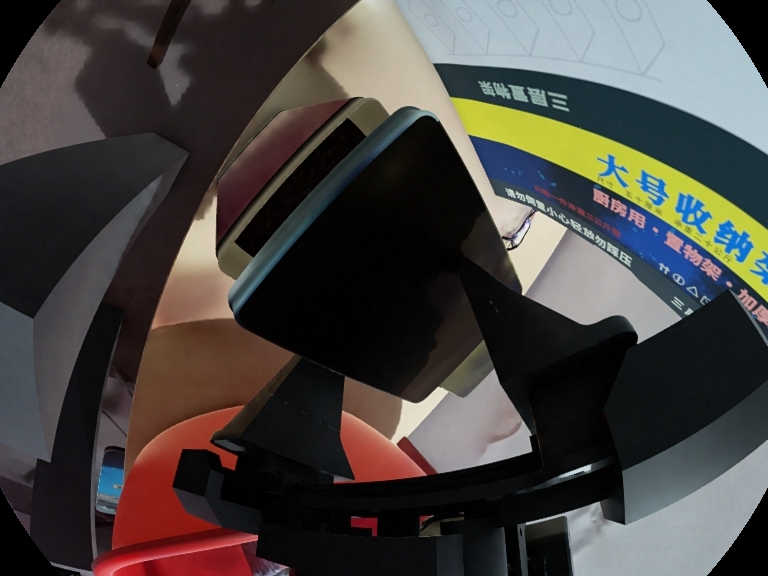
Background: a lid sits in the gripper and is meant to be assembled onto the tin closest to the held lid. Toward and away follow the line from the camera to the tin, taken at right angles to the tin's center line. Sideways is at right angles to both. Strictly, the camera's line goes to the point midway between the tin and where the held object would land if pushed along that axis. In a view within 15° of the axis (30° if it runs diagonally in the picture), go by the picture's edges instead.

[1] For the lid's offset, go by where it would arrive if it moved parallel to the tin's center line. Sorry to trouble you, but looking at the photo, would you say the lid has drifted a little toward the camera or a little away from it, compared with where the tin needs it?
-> away
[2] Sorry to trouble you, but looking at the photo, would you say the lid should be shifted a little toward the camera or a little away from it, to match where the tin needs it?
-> toward
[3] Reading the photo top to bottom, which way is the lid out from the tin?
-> Toward the bottom
